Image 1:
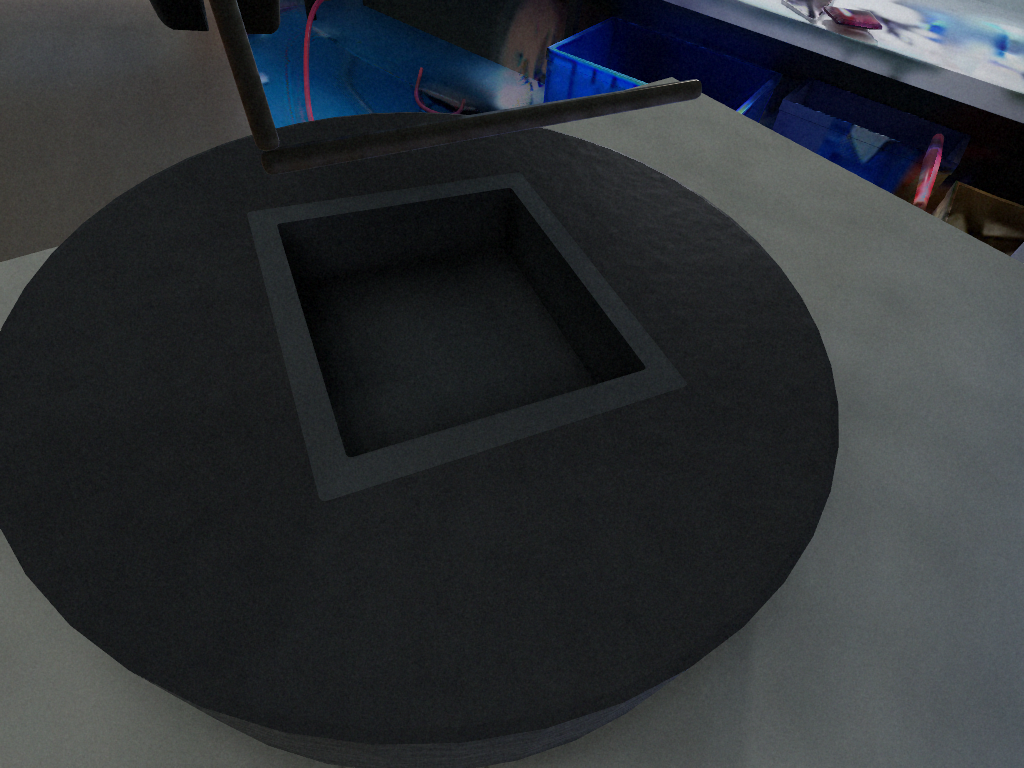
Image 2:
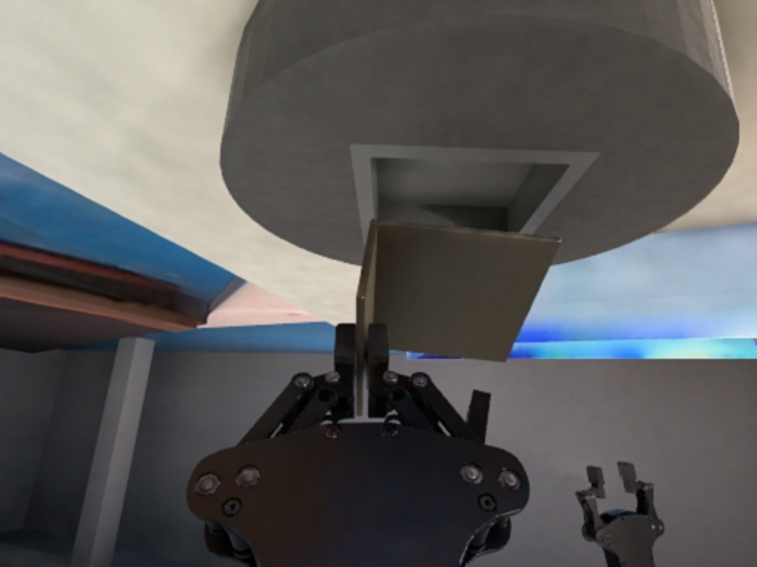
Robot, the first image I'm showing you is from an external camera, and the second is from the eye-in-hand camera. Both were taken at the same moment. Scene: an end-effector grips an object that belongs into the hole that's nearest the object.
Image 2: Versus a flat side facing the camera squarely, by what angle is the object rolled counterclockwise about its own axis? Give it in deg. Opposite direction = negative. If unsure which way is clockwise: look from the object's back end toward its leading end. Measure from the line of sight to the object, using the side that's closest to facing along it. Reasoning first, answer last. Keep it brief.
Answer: Across its leading end, its midline runs from (368, 290) to (528, 306)
Square to the camera, that would run from (369, 298) to (531, 298)
So it's rolled about 9° clockwise
Answer: -9
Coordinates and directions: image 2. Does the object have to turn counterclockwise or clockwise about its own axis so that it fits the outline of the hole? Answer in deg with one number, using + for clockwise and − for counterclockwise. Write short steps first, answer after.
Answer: Across its leading end, its midline runs from (368, 290) to (528, 306)
Matched to the hole, that would run from (368, 291) to (529, 305)
So it's rolled about 1° clockwise
Answer: -1
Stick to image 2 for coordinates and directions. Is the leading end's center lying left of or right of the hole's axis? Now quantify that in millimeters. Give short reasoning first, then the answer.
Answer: Leading end at (447, 298), hole at (452, 210)
Gap along the axis ≈ 42.4 mm
Pushed straight in, it lands at (448, 209)
Its miss has a component of 4.3 px left
Scale that way ≈ 2.19 px/mm
Offset = 4.3 / 2.19 = 2.0 mm
Answer: Left, 2.0 mm
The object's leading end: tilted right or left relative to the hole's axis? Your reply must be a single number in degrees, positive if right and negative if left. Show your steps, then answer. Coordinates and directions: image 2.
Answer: Leading end at (447, 298)
30 mm back along its center line: (448, 355)
If it were straight, that would be at (447, 368)
The difference has a component of 1.2 px right
At about 2.52 px/mm, that's 1.2 / 2.52 = 0.5 mm
Its back end leans asin(0.5 / 30) = 1° that way, so its leading end points left
Answer: -1
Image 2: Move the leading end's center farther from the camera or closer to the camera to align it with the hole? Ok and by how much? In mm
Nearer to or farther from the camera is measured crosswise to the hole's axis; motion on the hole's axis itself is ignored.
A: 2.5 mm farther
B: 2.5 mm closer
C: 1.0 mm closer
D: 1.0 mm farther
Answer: D
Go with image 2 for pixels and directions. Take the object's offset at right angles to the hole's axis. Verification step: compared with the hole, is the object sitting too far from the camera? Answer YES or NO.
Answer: NO
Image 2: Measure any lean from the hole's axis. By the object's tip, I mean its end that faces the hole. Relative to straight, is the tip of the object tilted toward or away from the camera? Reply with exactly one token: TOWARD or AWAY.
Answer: AWAY
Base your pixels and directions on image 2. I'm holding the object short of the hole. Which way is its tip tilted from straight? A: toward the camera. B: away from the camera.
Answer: B
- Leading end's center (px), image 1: (439, 136)
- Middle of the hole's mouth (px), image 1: (448, 291)
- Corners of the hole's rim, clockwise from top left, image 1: (276, 223), (510, 187), (647, 368), (347, 458)
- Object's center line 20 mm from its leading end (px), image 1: (418, 25)
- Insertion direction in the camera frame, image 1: [-0.10, 0.63, 0.77]
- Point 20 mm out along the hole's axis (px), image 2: (452, 251)
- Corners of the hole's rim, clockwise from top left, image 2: (370, 157), (571, 164), (508, 246), (375, 240)
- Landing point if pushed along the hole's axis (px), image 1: (440, 291)
